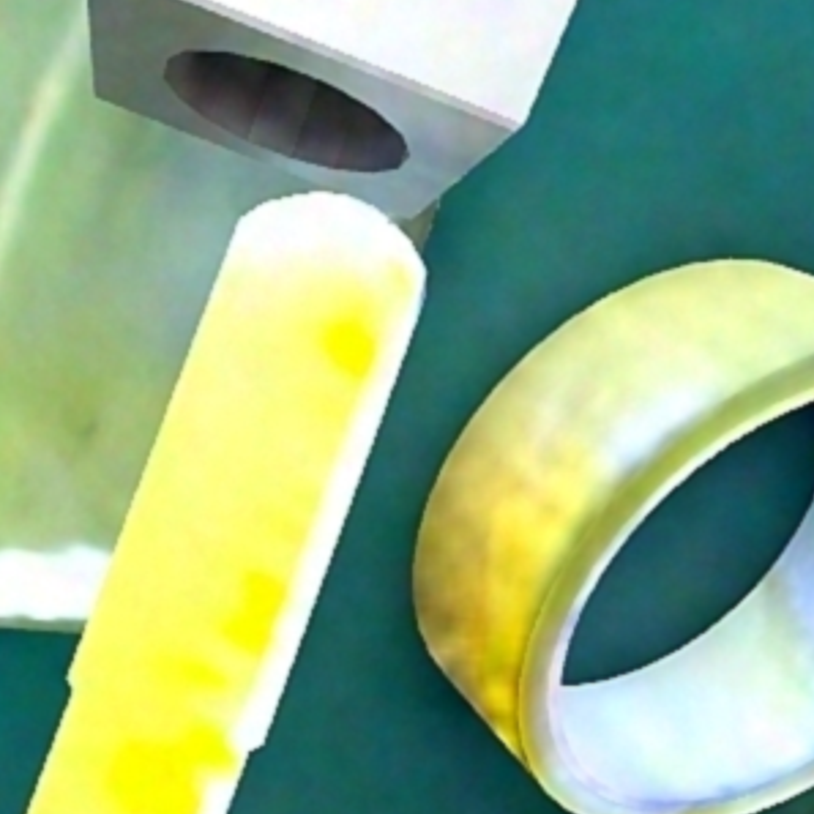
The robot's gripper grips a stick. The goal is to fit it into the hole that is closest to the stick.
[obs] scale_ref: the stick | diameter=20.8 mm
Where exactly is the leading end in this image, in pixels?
x=336, y=242
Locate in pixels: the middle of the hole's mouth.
x=284, y=115
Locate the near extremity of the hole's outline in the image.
x=295, y=69
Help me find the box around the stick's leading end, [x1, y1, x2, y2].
[255, 180, 420, 296]
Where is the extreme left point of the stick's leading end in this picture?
x=255, y=212
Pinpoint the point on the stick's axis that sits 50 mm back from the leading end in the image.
x=173, y=683
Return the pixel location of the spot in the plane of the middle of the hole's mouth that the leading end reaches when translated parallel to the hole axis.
x=373, y=148
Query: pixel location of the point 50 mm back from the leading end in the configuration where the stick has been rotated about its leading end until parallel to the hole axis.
x=164, y=686
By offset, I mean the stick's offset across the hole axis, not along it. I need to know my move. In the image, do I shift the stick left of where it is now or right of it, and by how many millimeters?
Left of it, 9.7 mm
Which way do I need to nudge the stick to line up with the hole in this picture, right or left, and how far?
Left, 9.7 mm
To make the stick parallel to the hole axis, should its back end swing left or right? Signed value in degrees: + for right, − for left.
-0.2
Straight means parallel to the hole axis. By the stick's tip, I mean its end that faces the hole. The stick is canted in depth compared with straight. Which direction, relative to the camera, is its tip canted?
Away from the camera
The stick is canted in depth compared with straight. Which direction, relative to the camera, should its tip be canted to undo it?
Toward the camera
